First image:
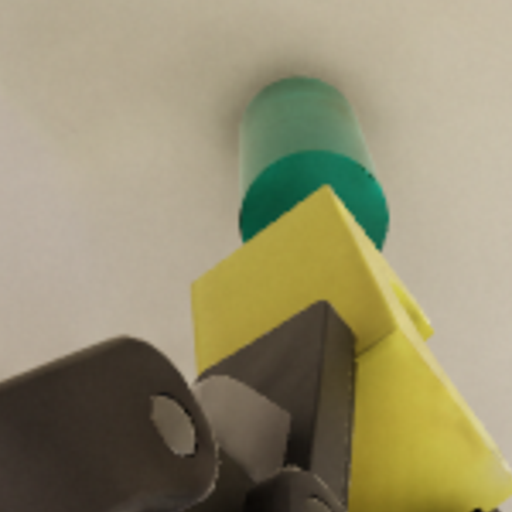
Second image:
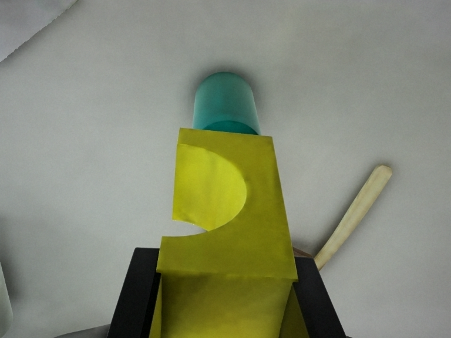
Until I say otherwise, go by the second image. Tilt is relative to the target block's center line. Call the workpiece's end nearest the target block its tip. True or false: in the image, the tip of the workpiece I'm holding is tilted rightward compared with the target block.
True
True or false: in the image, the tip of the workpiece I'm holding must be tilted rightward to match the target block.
False
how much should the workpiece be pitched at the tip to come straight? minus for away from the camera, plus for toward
-4°
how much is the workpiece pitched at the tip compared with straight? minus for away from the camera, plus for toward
+4°
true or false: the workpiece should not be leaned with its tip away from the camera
false
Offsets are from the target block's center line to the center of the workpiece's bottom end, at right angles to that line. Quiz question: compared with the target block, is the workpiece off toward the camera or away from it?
Toward it
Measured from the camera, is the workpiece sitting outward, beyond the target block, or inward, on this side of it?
Inward
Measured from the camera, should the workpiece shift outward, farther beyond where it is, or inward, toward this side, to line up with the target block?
Outward
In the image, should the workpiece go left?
No
